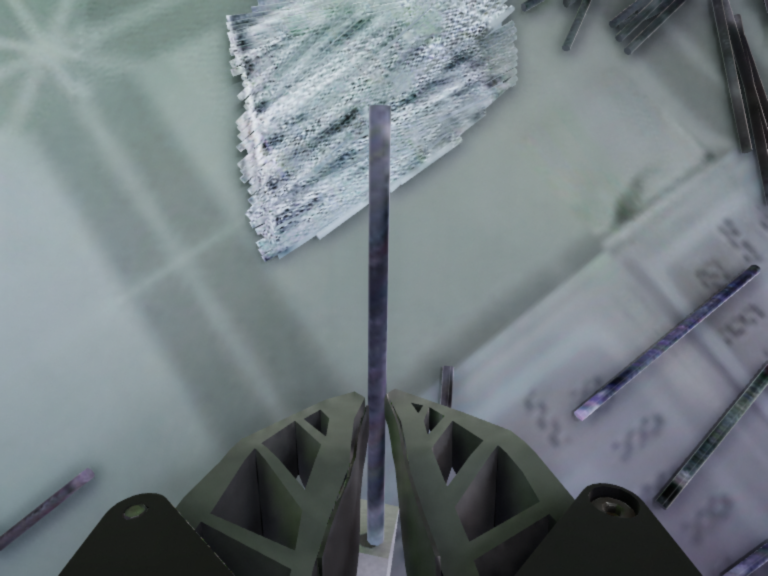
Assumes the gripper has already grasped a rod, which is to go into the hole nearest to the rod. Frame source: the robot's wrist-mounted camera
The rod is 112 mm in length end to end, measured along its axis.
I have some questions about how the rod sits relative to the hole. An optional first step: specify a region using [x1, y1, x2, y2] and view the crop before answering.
[310, 426, 460, 576]
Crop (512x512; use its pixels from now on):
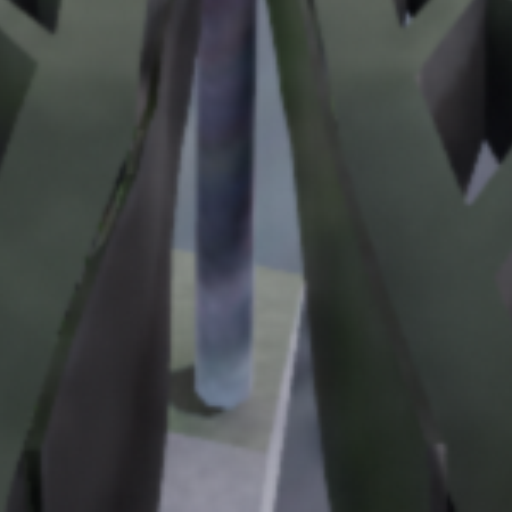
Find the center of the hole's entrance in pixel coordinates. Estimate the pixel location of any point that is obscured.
x=200, y=390
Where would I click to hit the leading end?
x=224, y=385
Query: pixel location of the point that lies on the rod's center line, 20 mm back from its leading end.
x=226, y=175
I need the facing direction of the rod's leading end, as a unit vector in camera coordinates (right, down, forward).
[-0.01, 0.96, 0.28]
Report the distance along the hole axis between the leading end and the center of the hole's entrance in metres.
0.0026 m
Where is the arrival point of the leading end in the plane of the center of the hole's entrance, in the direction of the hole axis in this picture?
x=220, y=415
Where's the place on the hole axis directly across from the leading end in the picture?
x=204, y=361
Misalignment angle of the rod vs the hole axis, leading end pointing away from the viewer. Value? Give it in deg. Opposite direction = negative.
9.1
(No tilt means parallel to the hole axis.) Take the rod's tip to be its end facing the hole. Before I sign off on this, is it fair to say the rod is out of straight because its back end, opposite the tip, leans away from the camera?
No
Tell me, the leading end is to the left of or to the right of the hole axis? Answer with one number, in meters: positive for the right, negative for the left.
0.0019
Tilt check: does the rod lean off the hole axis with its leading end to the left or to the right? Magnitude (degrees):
right, 5.7°
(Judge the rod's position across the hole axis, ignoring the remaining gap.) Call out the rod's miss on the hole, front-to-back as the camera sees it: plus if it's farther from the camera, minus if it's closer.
-2.7 mm
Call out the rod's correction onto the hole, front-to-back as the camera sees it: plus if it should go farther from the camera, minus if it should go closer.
+2.7 mm
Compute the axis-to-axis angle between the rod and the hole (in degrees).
10.8°
